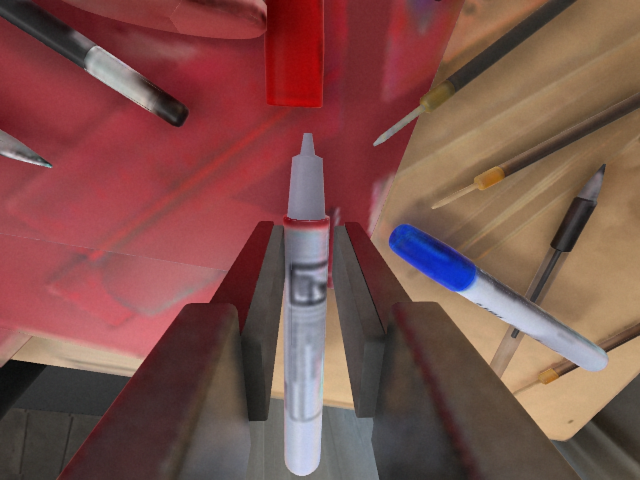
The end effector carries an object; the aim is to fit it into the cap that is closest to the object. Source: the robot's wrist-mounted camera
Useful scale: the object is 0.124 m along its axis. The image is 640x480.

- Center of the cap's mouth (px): (294, 106)
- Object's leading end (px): (308, 133)
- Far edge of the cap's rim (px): (294, 106)
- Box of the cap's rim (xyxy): [270, 105, 317, 108]
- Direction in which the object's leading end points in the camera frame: [0.04, -0.96, -0.27]
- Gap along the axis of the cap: 6.8 mm
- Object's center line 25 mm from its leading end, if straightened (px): (305, 214)
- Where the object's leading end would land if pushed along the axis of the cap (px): (308, 107)

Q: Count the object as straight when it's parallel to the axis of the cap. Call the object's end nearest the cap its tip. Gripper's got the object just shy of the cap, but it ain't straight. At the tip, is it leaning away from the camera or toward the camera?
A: Away

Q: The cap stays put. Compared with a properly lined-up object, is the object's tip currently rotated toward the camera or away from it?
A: The tip is rotated 9° away from the camera.
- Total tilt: 9°
